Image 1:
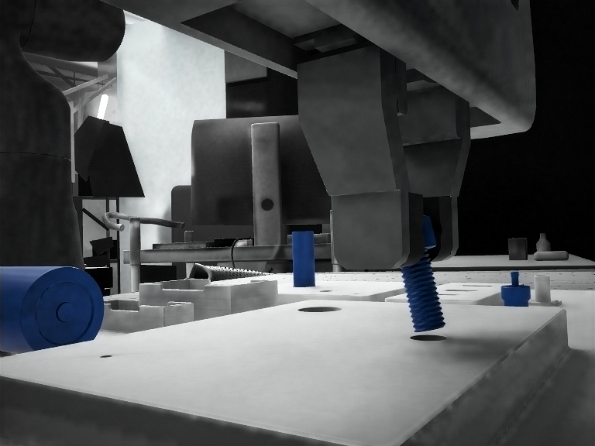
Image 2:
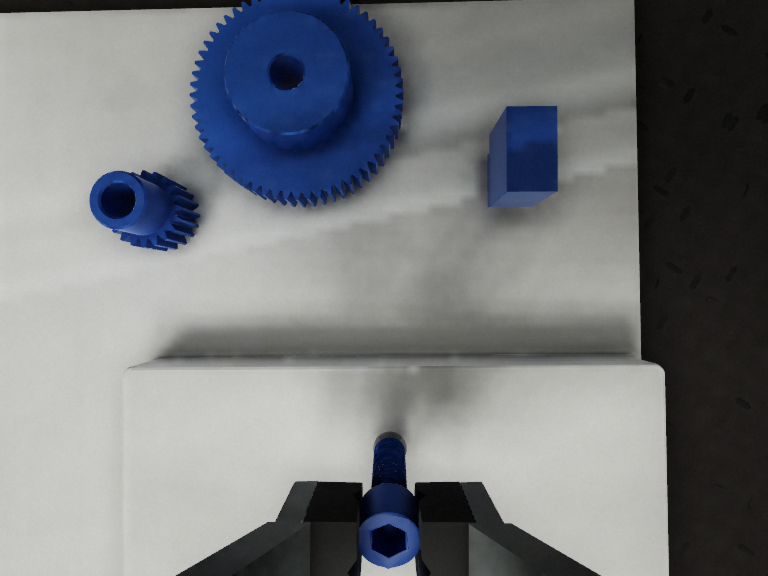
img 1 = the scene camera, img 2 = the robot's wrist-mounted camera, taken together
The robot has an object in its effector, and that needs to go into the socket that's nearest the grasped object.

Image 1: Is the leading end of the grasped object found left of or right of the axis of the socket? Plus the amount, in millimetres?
Right, 0.5 mm
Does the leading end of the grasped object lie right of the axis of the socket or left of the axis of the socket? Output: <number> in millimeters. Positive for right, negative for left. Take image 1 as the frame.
0.5
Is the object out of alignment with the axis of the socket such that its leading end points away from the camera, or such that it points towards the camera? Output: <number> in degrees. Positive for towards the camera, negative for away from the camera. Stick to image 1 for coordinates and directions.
4.2
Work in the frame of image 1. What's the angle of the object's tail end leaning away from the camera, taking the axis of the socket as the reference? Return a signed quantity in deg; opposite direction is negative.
4.2
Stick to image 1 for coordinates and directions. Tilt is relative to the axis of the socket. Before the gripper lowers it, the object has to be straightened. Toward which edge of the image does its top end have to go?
Right
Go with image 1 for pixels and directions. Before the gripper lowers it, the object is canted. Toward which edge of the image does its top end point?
Left
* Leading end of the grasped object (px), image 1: (430, 329)
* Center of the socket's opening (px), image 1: (428, 337)
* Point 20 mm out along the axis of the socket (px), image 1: (425, 258)
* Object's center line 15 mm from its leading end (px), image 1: (416, 271)
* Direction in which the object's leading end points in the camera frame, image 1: [0.19, 0.97, -0.15]
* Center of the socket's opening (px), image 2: (390, 448)
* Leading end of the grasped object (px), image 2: (389, 450)
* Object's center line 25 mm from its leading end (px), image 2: (388, 526)
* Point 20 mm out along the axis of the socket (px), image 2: (389, 486)
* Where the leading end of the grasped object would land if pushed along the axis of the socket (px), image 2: (389, 446)
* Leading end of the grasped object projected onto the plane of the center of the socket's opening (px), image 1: (430, 337)
